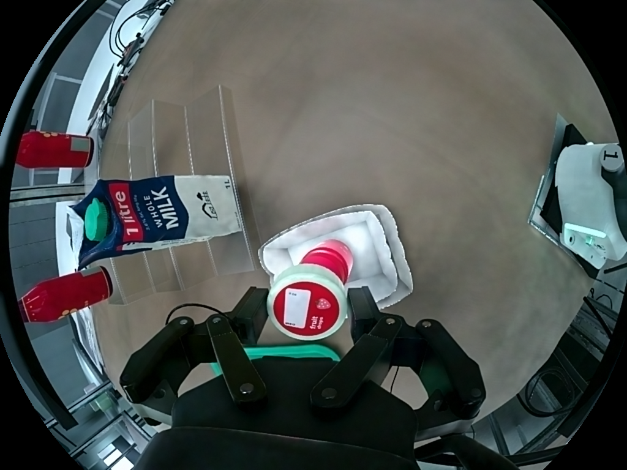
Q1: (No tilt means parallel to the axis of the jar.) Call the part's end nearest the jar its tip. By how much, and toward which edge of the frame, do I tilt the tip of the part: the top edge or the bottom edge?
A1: 5.9° toward the bottom edge
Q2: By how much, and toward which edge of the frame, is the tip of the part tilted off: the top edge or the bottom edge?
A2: 5.9° toward the top edge
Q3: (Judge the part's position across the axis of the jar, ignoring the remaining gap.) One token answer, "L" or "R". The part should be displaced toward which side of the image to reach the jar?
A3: L
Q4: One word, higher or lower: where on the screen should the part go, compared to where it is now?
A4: lower
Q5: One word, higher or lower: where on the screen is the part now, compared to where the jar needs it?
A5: higher
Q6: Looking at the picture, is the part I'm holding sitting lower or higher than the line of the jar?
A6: higher
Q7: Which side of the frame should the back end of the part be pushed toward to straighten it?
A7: Left
